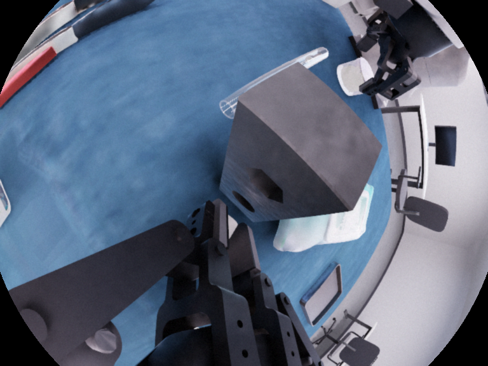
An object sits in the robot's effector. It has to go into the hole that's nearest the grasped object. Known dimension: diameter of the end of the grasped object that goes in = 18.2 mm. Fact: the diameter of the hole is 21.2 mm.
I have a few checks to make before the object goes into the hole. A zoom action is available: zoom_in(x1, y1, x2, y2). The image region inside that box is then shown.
zoom_in(170, 150, 270, 250)
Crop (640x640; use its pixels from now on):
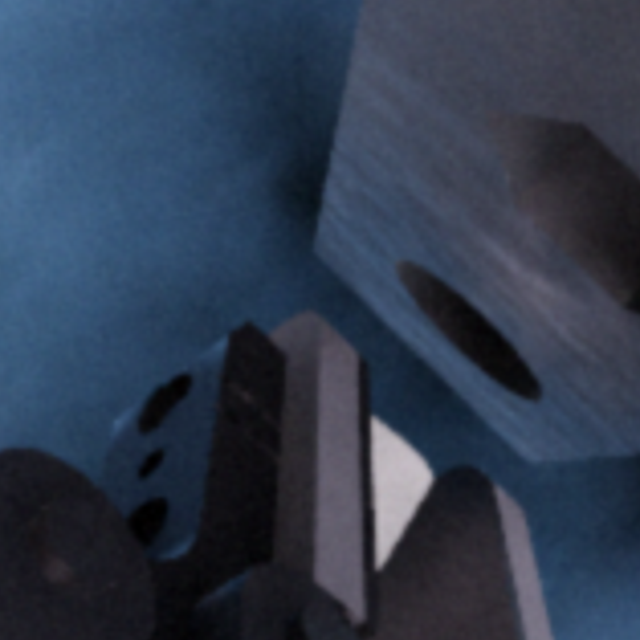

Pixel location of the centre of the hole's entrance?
(467, 332)

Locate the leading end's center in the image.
(370, 432)

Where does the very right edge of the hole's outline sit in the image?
(539, 401)

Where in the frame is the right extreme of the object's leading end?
(434, 480)

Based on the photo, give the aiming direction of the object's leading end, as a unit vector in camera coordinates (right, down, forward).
[0.56, -0.73, 0.39]

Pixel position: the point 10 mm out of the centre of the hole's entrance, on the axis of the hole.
(402, 399)

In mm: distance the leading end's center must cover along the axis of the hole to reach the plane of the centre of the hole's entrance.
15.2 mm

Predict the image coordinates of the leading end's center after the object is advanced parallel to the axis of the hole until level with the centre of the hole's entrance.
(474, 326)

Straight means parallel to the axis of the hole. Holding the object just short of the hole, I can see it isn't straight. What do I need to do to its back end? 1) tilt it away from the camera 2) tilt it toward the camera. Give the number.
1

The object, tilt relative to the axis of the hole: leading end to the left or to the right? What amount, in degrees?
left, 8°

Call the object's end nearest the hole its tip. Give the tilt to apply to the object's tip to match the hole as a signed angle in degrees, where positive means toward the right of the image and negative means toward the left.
+8°
